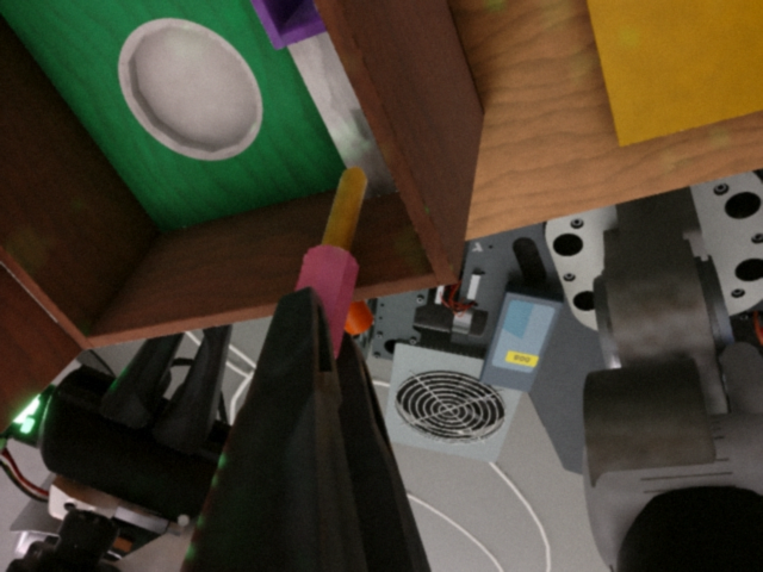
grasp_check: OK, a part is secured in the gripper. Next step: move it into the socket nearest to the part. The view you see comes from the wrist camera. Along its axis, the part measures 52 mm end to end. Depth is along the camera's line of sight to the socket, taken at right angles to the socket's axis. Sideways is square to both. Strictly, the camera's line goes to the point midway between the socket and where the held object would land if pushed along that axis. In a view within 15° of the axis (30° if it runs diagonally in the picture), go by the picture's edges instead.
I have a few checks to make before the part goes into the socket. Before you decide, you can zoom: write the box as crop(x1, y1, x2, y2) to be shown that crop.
crop(300, 60, 500, 260)
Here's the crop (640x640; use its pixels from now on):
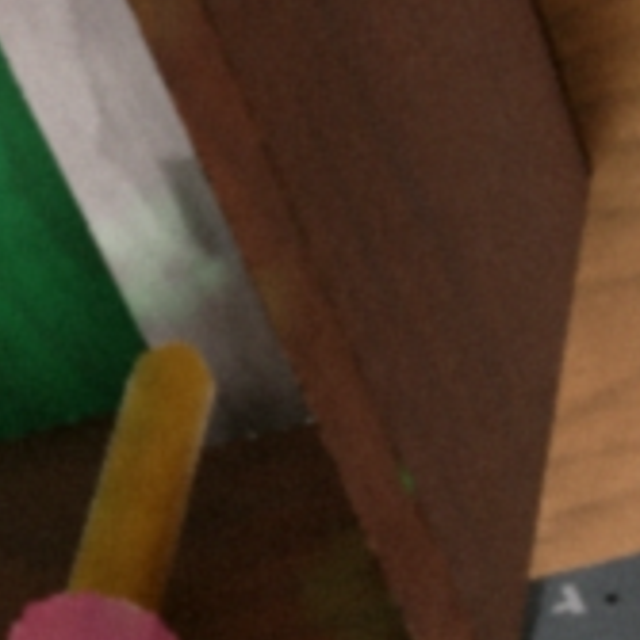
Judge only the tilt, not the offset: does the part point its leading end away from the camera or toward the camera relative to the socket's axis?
Toward
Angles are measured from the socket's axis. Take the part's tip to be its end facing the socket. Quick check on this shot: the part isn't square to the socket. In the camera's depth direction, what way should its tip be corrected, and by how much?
Away from the camera, 7.4°
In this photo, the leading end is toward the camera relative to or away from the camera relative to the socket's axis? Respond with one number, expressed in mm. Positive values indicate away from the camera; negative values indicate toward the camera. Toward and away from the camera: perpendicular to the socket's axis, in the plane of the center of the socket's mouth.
9.6
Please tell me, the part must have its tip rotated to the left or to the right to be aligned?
To the right.
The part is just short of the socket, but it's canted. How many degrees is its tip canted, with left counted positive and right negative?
+4.9°
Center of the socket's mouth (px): (236, 195)
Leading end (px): (180, 355)
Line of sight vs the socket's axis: 30.0 deg
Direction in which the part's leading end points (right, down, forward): [0.15, -0.77, 0.62]
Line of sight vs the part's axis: 42.1 deg
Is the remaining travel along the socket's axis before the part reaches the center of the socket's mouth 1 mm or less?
No
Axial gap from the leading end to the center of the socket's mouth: 7.8 mm
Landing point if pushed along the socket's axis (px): (202, 302)
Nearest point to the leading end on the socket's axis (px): (214, 247)
